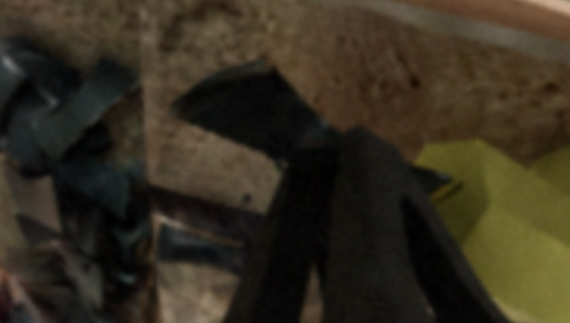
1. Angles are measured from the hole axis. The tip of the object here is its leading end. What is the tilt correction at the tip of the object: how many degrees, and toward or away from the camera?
16° toward the camera
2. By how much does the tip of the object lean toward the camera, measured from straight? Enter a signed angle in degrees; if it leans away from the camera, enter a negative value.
-16°
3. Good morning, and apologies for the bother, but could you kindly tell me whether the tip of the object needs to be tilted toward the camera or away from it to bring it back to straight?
Toward
